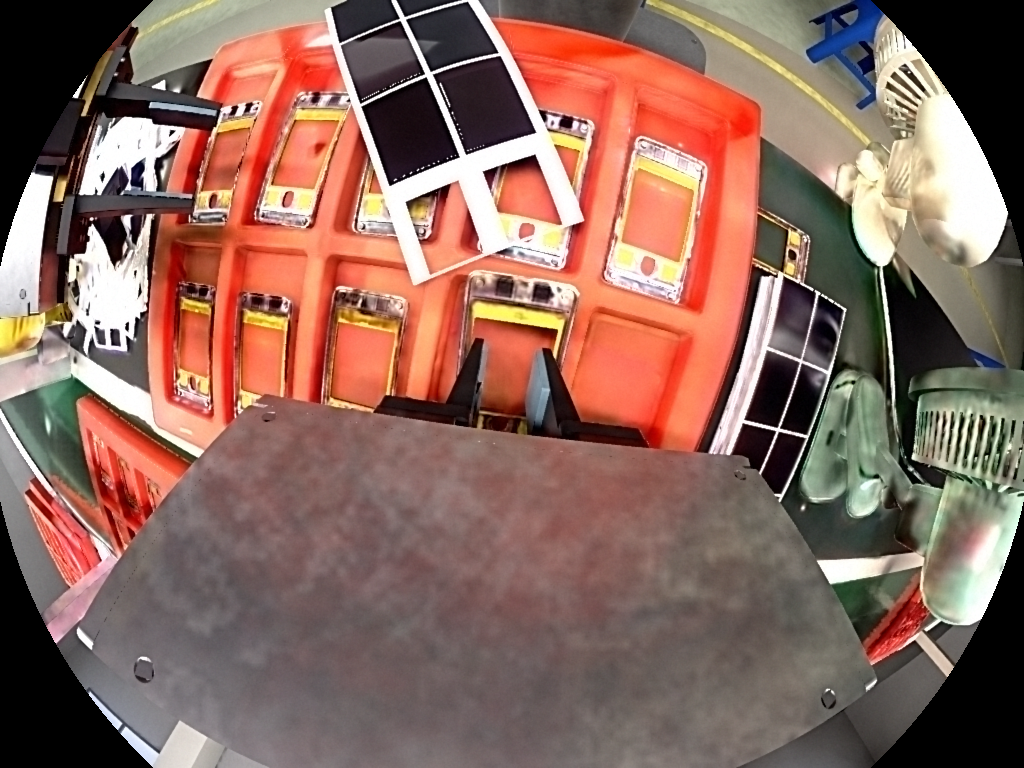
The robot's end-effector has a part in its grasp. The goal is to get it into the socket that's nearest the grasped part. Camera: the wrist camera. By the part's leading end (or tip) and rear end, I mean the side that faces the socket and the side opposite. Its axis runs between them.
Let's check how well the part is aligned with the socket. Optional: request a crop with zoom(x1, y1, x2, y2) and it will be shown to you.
zoom(190, 50, 800, 660)
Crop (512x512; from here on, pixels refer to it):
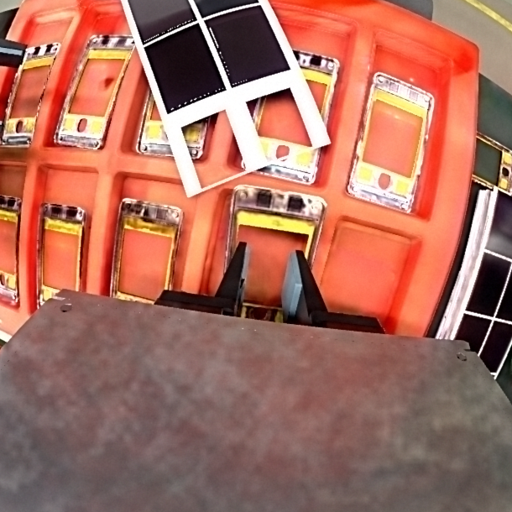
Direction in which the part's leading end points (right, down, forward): [0.00, -0.51, 0.86]

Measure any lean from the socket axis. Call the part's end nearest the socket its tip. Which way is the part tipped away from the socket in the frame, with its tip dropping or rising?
rising
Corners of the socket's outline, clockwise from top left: [218, 186], [319, 208], [274, 383], [189, 365]
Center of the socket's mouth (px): [248, 293]

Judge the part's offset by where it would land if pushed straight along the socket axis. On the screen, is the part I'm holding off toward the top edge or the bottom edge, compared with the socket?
top

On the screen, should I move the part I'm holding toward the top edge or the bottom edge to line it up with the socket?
bottom

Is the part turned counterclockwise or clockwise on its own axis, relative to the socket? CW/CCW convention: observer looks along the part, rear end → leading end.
Counterclockwise

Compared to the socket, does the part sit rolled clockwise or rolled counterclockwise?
Counterclockwise
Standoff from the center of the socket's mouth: 18 mm

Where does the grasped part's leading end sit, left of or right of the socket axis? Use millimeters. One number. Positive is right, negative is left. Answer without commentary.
12

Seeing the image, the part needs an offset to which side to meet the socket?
The left

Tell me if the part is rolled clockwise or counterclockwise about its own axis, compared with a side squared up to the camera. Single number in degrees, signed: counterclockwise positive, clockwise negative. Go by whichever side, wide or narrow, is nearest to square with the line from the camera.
-8
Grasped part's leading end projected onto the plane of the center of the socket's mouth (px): [267, 264]
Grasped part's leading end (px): [267, 270]
